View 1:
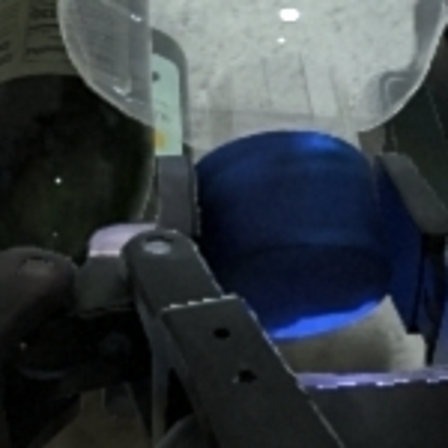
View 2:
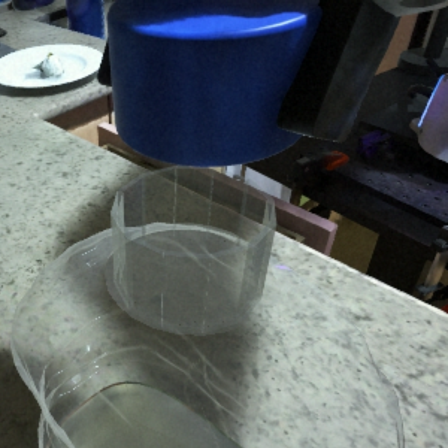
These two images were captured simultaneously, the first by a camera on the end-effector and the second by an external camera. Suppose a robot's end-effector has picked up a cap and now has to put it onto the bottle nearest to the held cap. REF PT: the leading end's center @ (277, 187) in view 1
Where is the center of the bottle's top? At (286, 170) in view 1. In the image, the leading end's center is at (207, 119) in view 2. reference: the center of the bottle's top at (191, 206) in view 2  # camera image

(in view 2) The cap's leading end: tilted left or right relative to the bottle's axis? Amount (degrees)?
Right, 1.7°
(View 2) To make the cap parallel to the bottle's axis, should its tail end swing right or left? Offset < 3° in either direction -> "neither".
neither
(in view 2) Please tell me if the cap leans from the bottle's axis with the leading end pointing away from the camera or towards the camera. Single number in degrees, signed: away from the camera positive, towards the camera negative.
2.0
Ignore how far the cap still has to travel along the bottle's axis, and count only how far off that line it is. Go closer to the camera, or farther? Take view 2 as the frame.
Closer.
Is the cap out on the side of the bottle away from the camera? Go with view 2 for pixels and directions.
Yes
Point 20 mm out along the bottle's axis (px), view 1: (297, 240)
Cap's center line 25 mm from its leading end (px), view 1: (289, 291)
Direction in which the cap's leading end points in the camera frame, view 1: [-0.03, -0.81, 0.58]
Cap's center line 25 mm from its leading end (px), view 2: (213, 3)
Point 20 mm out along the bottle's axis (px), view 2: (196, 124)
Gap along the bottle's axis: 15 mm
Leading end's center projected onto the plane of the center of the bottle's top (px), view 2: (203, 174)
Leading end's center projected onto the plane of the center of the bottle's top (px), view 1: (270, 136)
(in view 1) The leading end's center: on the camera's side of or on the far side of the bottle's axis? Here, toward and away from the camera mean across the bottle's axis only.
Camera's side
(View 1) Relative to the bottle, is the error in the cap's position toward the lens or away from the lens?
Toward the lens
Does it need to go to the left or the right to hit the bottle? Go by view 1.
right
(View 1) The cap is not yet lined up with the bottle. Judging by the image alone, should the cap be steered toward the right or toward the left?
Toward the right
